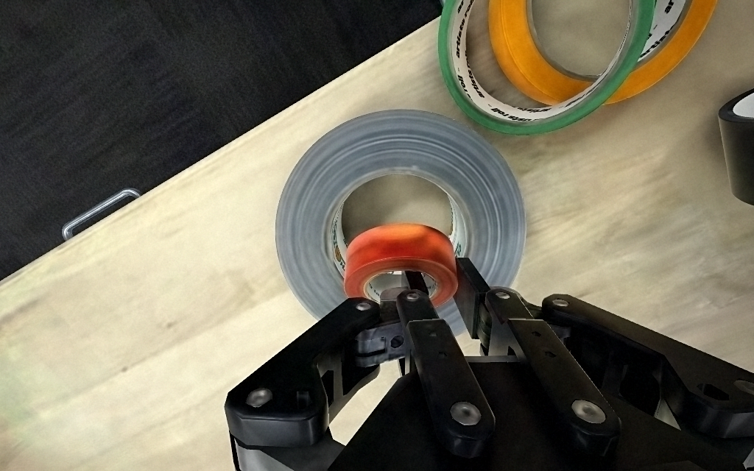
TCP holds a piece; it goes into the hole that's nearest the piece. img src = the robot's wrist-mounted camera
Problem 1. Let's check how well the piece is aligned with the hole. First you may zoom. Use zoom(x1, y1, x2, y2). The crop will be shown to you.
zoom(260, 120, 480, 340)
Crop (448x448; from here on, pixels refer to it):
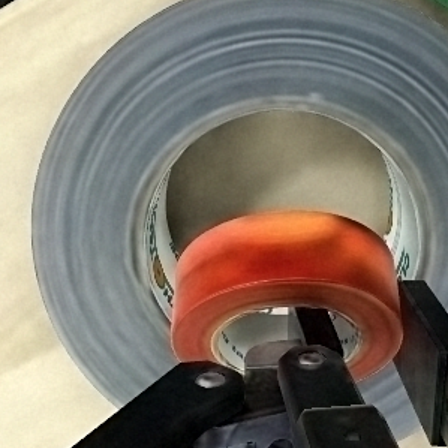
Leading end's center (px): (284, 278)
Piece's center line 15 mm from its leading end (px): (287, 331)
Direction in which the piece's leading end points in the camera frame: [-0.01, -0.78, 0.62]
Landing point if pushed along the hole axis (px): (282, 252)
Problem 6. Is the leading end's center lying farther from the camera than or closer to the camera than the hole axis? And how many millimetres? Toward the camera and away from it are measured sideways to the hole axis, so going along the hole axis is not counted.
Farther, 0.9 mm
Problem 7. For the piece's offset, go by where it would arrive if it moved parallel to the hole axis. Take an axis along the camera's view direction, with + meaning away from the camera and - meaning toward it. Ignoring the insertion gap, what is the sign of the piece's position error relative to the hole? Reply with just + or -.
+
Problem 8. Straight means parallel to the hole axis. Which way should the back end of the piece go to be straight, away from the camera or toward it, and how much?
Toward the camera, 33 degrees.
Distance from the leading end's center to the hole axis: 0.9 mm
